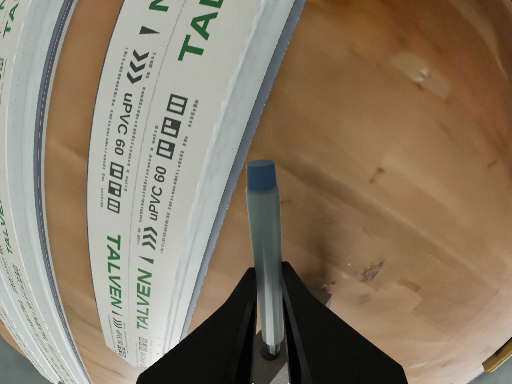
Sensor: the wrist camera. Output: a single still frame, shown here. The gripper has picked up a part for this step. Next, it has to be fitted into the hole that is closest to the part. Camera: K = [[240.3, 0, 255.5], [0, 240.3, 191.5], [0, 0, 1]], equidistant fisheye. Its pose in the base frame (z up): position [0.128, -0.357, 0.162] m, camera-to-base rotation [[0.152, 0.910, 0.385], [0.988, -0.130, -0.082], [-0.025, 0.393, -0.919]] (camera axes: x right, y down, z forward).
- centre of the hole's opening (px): (270,352)
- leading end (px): (274,354)
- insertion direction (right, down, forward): [0.08, 0.92, 0.39]
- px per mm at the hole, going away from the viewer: 1.1
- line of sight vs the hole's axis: 28.6°
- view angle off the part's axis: 29.5°
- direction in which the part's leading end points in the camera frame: [0.08, 0.93, 0.37]
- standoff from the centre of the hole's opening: 4.7 mm
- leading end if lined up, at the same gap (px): (270,349)
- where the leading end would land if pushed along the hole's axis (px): (274,357)
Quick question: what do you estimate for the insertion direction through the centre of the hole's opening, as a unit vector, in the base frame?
[1.00, -0.08, 0.00]
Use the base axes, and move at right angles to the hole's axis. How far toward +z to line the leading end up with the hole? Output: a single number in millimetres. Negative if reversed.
-4.6
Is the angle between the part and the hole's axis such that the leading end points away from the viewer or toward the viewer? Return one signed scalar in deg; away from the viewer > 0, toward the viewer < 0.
-1.4
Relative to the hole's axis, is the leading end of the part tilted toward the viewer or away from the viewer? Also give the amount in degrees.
toward, 1.4°
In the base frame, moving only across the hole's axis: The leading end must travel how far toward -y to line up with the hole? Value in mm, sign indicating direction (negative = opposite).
2.6
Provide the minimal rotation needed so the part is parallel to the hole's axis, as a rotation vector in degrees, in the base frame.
[0, 1, 0]
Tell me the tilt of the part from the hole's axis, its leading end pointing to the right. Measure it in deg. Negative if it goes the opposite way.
0.3
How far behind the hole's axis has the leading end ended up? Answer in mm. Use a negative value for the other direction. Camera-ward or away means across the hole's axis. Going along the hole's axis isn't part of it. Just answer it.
-4.7
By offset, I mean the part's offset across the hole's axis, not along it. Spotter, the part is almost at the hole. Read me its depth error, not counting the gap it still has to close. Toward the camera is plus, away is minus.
+4.7 mm
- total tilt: 1.5°
